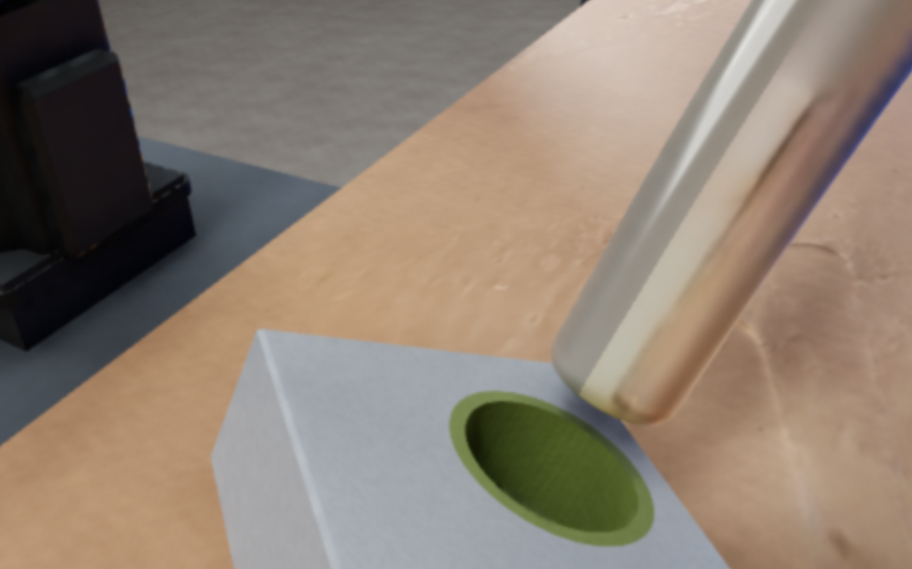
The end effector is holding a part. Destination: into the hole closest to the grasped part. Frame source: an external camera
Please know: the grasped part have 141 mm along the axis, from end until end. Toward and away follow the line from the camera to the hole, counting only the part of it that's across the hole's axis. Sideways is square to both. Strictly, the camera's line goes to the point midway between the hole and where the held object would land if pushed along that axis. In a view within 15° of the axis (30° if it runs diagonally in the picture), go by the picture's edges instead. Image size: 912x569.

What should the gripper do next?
Tilt the part's rear end 3° closer to the camera, pivoting on its leading end. Move the part 13.5 mm closer to the camera. Then slide it straight in.
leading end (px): [606, 387]
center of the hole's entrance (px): [551, 462]
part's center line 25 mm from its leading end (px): [704, 235]
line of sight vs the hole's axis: 57°
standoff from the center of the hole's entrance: 6.6 mm
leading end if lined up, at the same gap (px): [574, 425]
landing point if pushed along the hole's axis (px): [584, 422]
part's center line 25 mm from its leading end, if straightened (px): [701, 236]
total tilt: 3°
